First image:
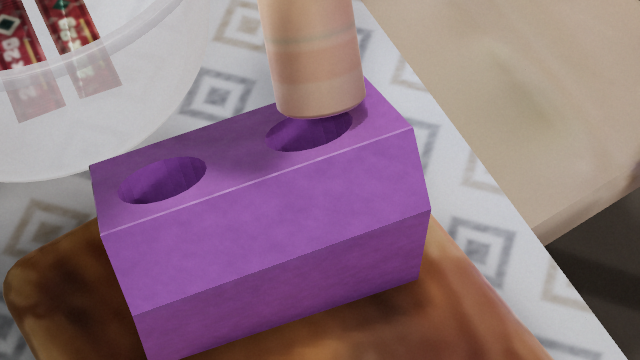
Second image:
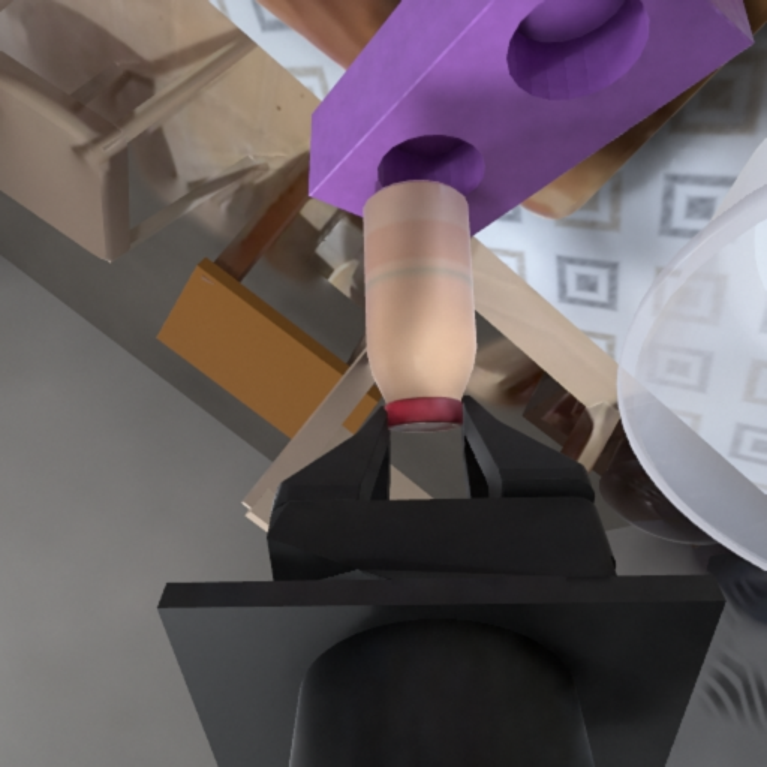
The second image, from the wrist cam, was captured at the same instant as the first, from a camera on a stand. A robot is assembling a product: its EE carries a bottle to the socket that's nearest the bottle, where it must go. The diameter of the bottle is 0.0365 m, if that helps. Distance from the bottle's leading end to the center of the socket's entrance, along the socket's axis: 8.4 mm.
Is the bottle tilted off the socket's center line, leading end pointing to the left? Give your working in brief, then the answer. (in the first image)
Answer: Leading end at (322, 106)
30 mm back along its center line: (310, 35)
If it were straight, that would be at (304, 38)
The difference has a component of 6.7 px to the right
At about 2.52 px/mm, that's 6.7 / 2.52 = 2.7 mm
Its back end leans asin(2.7 / 30) = 5° that way, so its leading end points to the left
=> Yes

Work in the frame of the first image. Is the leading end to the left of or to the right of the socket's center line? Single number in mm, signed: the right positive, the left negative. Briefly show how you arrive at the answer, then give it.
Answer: Leading end at (322, 106), socket at (308, 129)
Gap along the axis ≈ 8.4 mm
Pushed straight in, it lands at (327, 124)
Its miss has a component of 19.5 px to the right
Scale that way ≈ 2.42 px/mm
Offset = 19.5 / 2.42 = 8.1 mm
=> 8.1

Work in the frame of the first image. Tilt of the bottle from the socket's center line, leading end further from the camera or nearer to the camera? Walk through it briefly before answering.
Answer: If it were straight, the bottle would be seen about 67° from end-on
It's seen about 73° from end-on
Its back end leans 73 - 67 = 6° further from the camera, so its leading end points nearer to the camera
=> Nearer
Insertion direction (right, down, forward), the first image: [0.24, 0.86, 0.46]
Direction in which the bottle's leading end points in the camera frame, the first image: [0.16, 0.92, 0.35]
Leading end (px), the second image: (414, 203)
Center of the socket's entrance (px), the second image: (431, 172)
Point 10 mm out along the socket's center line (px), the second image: (432, 196)
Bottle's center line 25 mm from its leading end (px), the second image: (417, 269)
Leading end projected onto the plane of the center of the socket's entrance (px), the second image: (414, 183)
